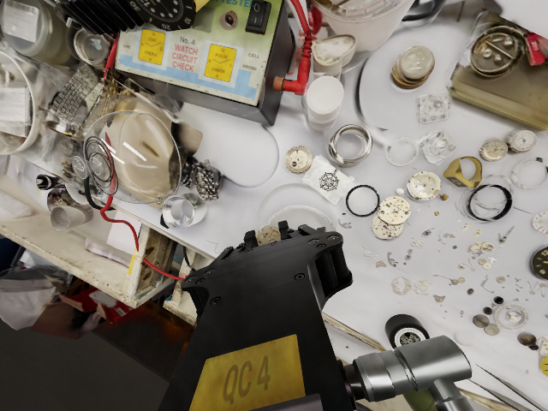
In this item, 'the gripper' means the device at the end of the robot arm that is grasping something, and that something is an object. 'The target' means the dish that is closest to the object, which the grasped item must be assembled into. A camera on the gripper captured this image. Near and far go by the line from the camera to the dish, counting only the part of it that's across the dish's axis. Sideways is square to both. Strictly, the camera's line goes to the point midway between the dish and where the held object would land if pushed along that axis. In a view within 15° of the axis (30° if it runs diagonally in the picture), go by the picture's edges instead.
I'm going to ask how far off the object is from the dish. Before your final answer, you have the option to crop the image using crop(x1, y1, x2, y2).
crop(170, 60, 380, 270)
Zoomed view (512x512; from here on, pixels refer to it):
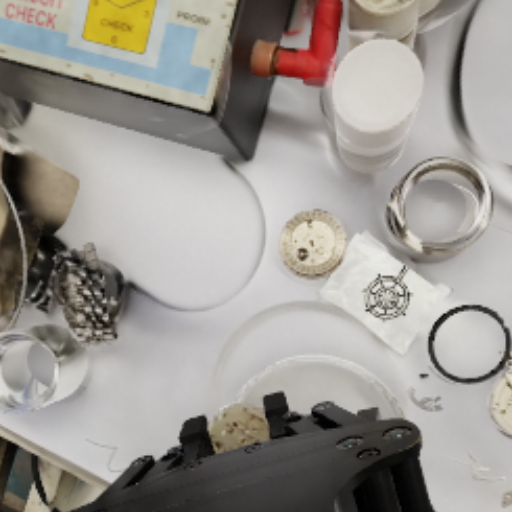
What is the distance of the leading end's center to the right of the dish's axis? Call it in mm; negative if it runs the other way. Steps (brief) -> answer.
Leading end at [243, 438], dish at [313, 452]
Gap along the axis ≈ 24.9 mm
Pushed straight in, it lands at [257, 421]
Its miss has a component of 63.8 px to the left
Scale that way ≈ 2.52 px/mm
Offset = 63.8 / 2.52 = 25.3 mm
=> -25.3
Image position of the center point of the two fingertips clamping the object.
[240, 429]
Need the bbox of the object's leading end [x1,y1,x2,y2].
[207, 402, 280, 474]
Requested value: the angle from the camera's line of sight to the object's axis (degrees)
23
